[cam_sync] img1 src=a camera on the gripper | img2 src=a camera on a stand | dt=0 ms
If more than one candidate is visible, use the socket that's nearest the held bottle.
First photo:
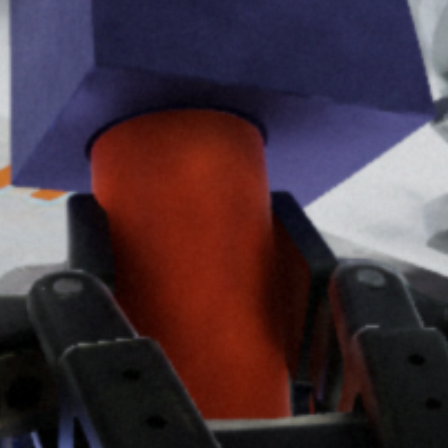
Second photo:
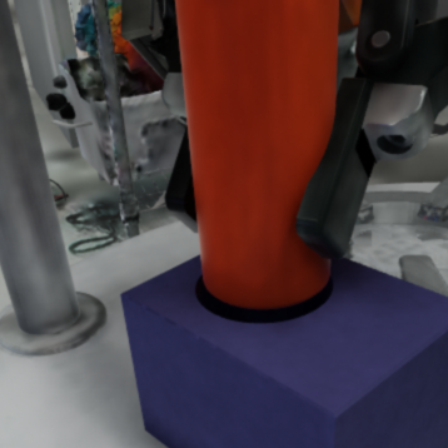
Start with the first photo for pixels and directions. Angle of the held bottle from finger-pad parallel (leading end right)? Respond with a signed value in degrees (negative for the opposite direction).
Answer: -0.6
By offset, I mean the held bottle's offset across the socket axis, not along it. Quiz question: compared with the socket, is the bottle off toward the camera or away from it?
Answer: Toward it
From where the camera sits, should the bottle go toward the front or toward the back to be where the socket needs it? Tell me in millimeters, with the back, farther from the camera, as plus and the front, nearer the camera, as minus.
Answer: +2.7 mm
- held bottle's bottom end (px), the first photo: x=176, y=145
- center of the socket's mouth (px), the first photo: x=177, y=147
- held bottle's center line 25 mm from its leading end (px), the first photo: x=186, y=265
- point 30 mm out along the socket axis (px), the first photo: x=188, y=290
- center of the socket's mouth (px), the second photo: x=263, y=284
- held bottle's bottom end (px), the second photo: x=266, y=277
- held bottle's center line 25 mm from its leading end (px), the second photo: x=263, y=191
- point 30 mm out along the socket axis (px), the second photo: x=260, y=179
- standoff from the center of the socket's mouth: 0.9 mm
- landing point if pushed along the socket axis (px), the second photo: x=266, y=280
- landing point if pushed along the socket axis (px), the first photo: x=176, y=141
